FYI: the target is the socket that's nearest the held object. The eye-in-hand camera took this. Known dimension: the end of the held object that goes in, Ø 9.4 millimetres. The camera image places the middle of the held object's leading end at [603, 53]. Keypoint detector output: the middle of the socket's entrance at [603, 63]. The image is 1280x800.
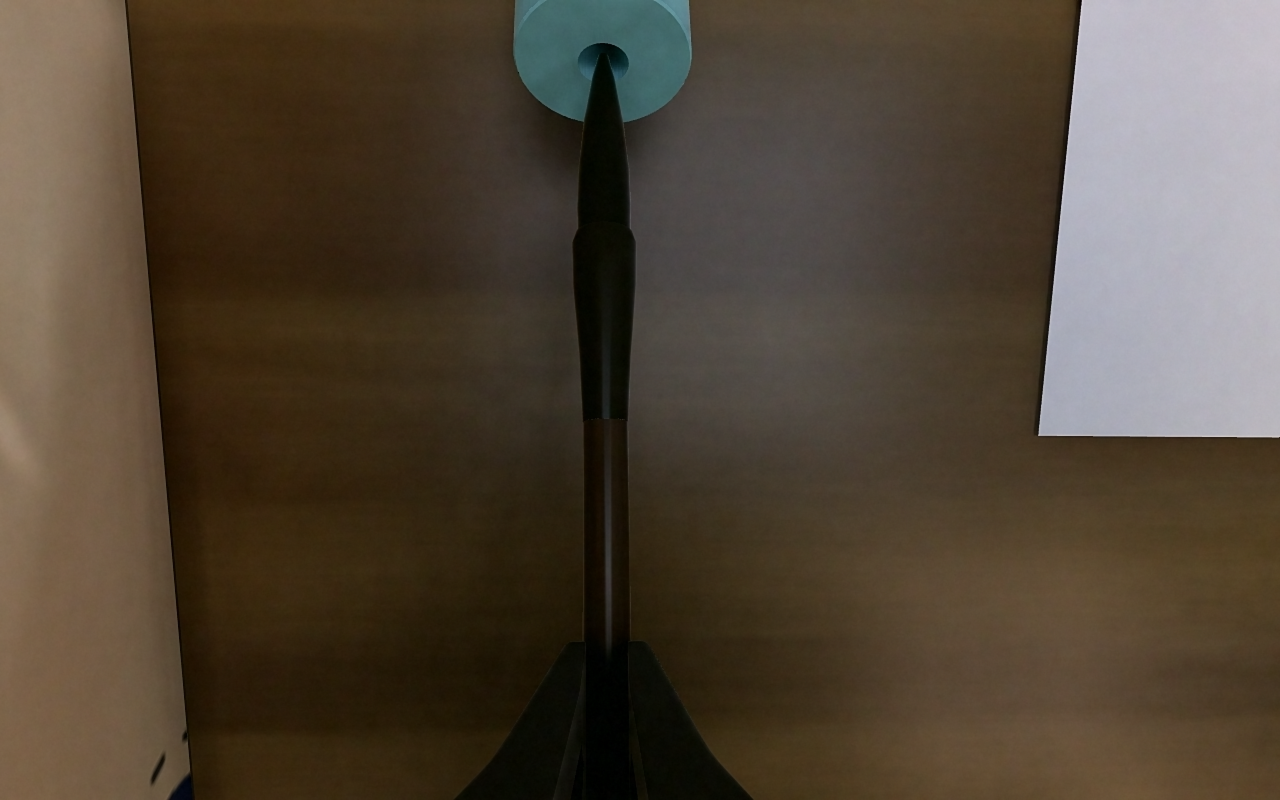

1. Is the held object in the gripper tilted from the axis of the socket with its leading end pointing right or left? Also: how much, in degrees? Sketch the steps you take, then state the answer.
Leading end at [603, 53]
50 mm back along its center line: [604, 296]
If it were straight, that would be at [605, 286]
The difference has a component of 0.4 px left
At about 5.64 px/mm, that's 0.4 / 5.64 = 0.1 mm
Its rear end leans asin(0.1 / 50) = 0° that way
Answer: 0 deg
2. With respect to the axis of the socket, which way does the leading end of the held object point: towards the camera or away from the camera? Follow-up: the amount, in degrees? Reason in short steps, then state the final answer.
If it were straight, the held object would be seen about 45° from end-on
It's seen about 51° from end-on
Its rear end leans 51 - 45 = 6° away from the camera, so its leading end points towards the camera
Answer: towards, 6 deg
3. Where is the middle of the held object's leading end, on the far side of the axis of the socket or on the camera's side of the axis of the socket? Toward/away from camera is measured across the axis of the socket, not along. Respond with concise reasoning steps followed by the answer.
Leading end at [603, 53], socket at [603, 63]
Gap along the axis ≈ 1.8 mm
Pushed straight in, it lands at [603, 46]
Its miss has a component of 17.7 px towards the camera
Scale that way ≈ 3.99 px/mm
Offset = 17.7 / 3.99 = 4.4 mm
Answer: camera's side
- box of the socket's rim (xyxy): [577, 43, 628, 83]
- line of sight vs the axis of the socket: 46 deg
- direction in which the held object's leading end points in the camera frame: [-0.02, -0.98, 0.19]
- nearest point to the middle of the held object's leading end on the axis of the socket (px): [603, 71]
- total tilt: 5 deg
